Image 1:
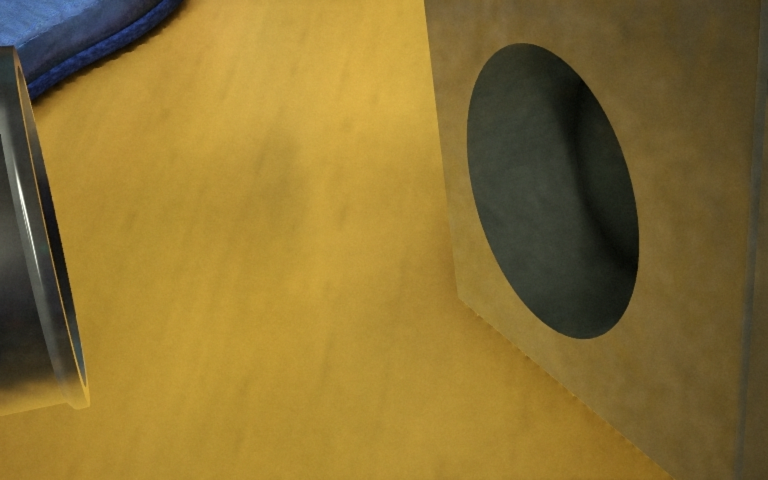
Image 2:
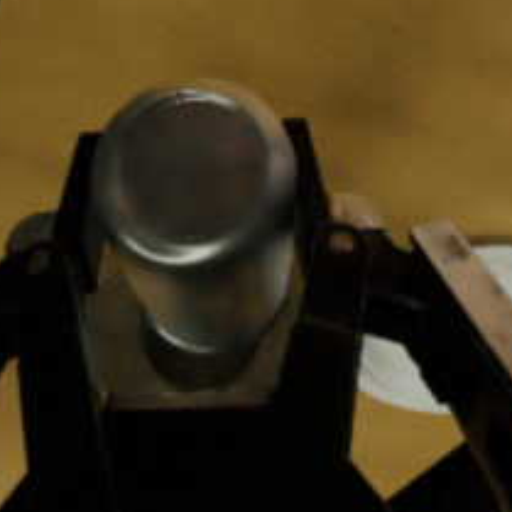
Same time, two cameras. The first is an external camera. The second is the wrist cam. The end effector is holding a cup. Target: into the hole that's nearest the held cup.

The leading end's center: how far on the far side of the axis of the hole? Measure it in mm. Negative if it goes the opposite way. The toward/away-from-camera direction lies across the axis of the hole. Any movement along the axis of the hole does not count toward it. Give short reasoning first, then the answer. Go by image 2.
Image 2: leading end at (212, 262), hole at (200, 318)
Image 1: leading end at (54, 229), hole at (538, 195)
Let g be the gap along the axis, d the offset away from image 2's camera, and s the offset to the right in image 2
s ≈ 9.9 mm
In image 2 it looks 15.4 mm out along the axis: 0.33 g + 0.94 d - 0.05 s = 15.4
In image 1 it looks 74.6 mm out along the axis: 0.87 g + 0.34 d + 0.36 s = 74.6
Solving: g = 87.0 mm, d = -13.6 mm
Answer: -13.6

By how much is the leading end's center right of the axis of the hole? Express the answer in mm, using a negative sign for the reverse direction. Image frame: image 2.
9.9

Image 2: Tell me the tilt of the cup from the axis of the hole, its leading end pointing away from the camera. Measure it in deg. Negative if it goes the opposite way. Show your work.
Leading end at (212, 262)
50 mm back along its center line: (201, 209)
If it were straight, that would be at (198, 192)
The difference has a component of 17.3 px toward the camera
At about 3.12 px/mm, that's 17.3 / 3.12 = 5.5 mm
Its back end leans asin(5.5 / 50) = 6° that way, so its leading end points away from the camera
Answer: 6
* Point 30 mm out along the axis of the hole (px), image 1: (400, 235)
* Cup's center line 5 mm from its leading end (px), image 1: (20, 235)
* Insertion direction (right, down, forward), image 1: [0.92, -0.27, 0.29]
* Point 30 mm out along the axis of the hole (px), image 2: (193, 294)
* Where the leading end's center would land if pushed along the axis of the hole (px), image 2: (227, 342)
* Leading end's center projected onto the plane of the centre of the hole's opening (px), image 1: (519, 113)

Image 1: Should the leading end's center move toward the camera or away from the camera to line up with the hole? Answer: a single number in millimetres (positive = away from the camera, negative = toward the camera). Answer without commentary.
0.8

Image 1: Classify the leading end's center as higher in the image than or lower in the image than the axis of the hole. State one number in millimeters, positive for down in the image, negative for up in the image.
-16.5
